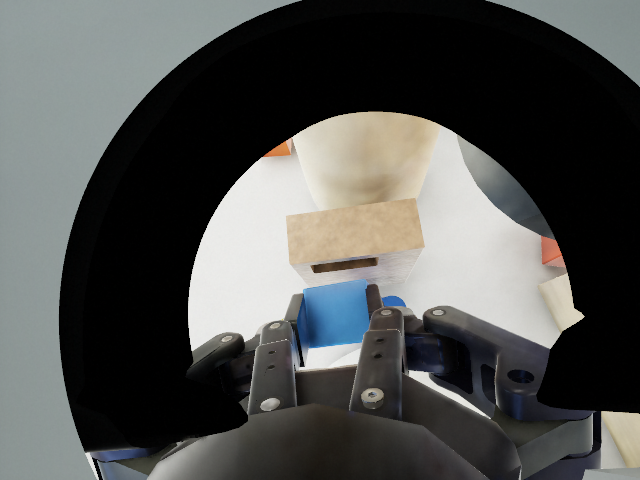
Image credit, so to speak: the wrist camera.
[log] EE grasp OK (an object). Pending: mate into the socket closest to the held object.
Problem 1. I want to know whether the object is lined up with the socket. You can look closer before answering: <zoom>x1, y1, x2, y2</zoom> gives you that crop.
<zoom>240, 240, 390, 390</zoom>
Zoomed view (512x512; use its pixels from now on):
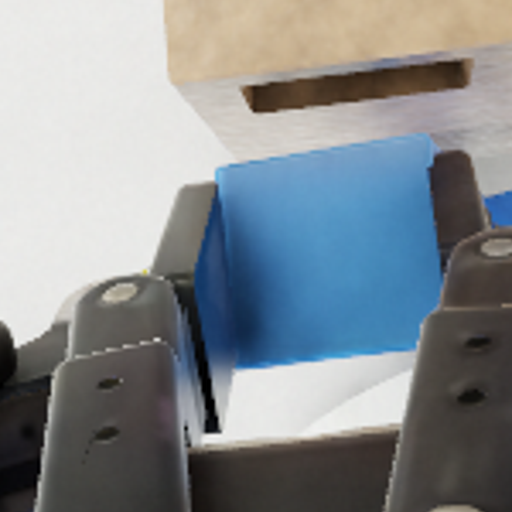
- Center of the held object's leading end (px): (328, 154)
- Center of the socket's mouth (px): (358, 87)
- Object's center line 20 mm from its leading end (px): (345, 288)
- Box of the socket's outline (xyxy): [235, 56, 474, 114]
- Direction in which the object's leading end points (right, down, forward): [-0.11, -0.95, 0.29]
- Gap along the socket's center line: 11.9 mm
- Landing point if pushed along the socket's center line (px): (320, 79)
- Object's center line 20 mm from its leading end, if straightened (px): (343, 288)
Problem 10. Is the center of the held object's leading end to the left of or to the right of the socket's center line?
Left
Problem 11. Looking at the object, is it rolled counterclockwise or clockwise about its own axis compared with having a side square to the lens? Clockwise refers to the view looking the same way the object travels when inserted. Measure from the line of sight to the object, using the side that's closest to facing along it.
Counterclockwise
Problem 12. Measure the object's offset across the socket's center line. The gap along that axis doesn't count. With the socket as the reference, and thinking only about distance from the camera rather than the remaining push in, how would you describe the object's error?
Closer to the camera than the target
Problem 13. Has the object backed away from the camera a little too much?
No
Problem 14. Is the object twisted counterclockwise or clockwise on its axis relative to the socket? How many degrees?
9° counterclockwise
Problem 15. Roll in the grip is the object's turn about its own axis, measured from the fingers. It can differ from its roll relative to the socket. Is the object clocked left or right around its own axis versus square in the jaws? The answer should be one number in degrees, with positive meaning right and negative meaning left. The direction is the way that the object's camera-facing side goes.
-8
